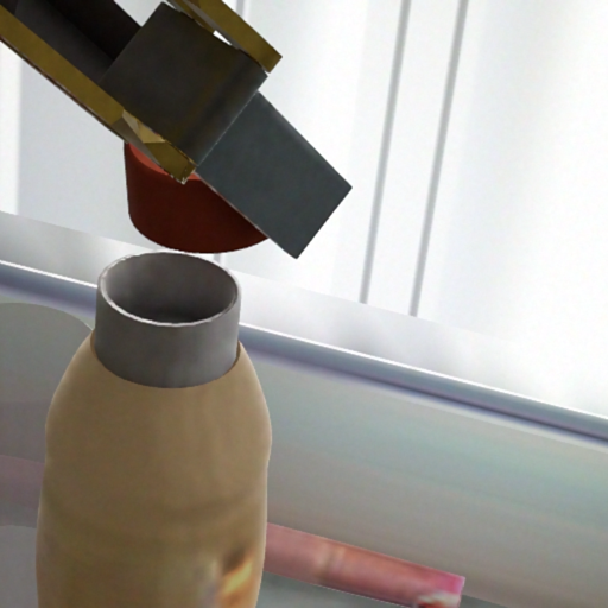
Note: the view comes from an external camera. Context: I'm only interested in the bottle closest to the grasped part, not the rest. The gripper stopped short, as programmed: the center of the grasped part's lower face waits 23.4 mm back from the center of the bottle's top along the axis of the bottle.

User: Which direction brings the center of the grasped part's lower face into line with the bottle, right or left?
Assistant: Left
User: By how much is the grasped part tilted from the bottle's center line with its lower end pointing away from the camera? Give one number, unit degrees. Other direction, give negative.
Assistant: +5
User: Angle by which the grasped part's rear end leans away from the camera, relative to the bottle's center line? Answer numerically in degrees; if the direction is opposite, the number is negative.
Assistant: -5
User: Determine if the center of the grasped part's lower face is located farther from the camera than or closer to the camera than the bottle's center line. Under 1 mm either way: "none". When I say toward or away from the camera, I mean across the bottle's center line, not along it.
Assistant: Farther
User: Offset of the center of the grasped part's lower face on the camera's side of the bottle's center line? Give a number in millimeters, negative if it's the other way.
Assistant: -1.8
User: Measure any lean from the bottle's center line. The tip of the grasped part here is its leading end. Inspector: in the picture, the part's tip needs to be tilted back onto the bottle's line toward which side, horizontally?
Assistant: Left
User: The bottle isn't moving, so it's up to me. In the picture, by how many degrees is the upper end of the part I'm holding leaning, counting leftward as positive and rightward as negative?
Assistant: 7°
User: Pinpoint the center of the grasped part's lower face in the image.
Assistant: (211, 205)
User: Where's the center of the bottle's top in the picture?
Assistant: (169, 287)
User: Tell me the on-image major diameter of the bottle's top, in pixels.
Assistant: 146
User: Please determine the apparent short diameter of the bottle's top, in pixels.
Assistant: 79
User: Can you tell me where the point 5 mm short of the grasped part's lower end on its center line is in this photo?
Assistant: (210, 188)
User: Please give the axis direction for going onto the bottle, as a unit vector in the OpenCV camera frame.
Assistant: [-0.10, 0.83, 0.55]
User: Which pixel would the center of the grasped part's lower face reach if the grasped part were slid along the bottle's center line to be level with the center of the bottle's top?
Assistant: (203, 286)
